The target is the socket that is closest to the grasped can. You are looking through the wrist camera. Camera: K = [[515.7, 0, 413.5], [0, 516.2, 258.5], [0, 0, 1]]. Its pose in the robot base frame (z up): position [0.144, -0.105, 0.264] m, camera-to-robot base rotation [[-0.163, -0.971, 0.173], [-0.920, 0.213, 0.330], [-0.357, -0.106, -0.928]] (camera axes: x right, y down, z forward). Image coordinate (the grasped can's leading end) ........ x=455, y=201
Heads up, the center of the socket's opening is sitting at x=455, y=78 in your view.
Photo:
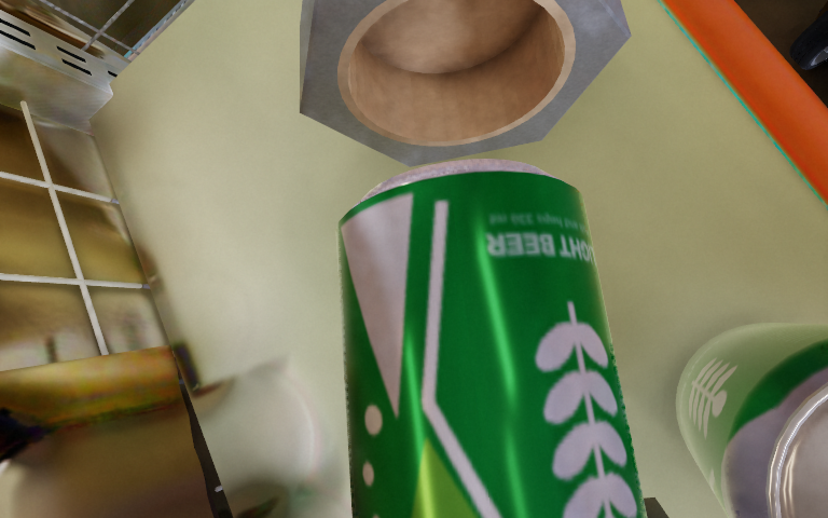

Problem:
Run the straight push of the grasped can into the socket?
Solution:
No. Tilt the grasped can's rear end 6° closer to the camera, pivoting on its leading end. Shift the grasped can 4.6 mm right and 5.3 mm farther from the camera. Then slide it straight in.
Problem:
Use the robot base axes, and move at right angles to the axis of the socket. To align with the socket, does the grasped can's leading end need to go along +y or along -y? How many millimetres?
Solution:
-y, 3.2 mm
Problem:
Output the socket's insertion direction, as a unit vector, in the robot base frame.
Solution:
[0.98, 0.00, -0.22]
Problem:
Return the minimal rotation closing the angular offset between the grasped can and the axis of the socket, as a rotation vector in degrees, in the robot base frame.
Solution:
[0, 6, 2]
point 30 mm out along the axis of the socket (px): x=467, y=163
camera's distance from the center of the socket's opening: 16.6 cm
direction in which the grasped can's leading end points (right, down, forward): [-0.10, -0.96, 0.27]
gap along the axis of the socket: 44.2 mm
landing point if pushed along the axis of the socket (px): x=438, y=68
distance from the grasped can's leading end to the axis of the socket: 7.0 mm
